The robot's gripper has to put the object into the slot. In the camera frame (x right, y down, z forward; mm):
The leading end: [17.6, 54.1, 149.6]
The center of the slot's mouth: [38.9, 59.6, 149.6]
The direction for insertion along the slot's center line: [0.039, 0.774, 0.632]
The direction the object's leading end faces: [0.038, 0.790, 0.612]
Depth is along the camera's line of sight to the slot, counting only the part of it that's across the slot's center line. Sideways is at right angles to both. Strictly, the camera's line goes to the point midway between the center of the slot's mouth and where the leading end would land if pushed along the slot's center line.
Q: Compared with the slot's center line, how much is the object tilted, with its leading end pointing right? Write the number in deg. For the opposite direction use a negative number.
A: 0.4
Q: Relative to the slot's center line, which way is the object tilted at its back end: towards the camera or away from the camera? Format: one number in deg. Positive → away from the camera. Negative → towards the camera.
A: 1.4
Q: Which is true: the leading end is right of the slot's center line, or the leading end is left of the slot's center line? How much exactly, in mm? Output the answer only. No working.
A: 21.2 mm left
